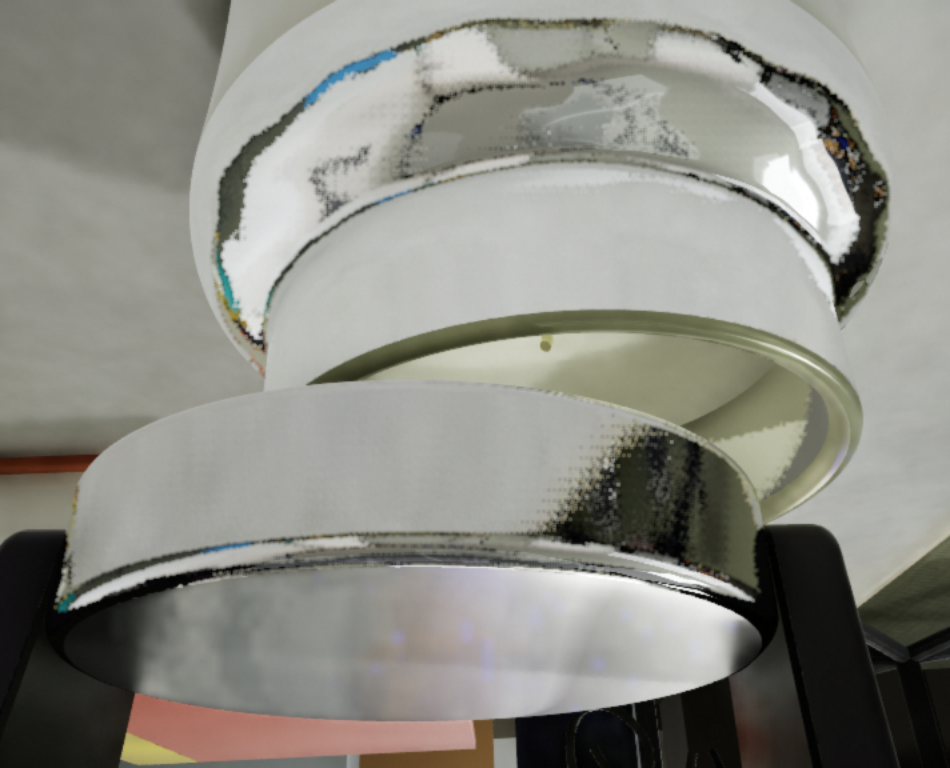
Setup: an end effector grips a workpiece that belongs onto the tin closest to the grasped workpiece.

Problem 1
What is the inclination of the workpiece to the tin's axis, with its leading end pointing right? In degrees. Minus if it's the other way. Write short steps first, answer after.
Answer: Leading end at (427, 538)
10 mm back along its center line: (425, 641)
If it were straight, that would be at (427, 641)
The difference has a component of 2.5 px left
At about 10.76 px/mm, that's 2.5 / 10.76 = 0.2 mm
Its back end leans asin(0.2 / 10) = 1° that way, so its leading end points right
Answer: 1

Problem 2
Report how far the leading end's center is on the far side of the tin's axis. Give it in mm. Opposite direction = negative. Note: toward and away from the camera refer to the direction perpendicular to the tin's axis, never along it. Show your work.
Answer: Leading end at (427, 538), tin at (559, 484)
Gap along the axis ≈ 5.8 mm
Pushed straight on, it lands at (427, 484)
Its miss has a component of 5.1 px to the near side
Scale that way ≈ 3.85 px/mm
Offset = 5.1 / 3.85 = 1.3 mm
Answer: -1.3
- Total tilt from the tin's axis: 1 degree
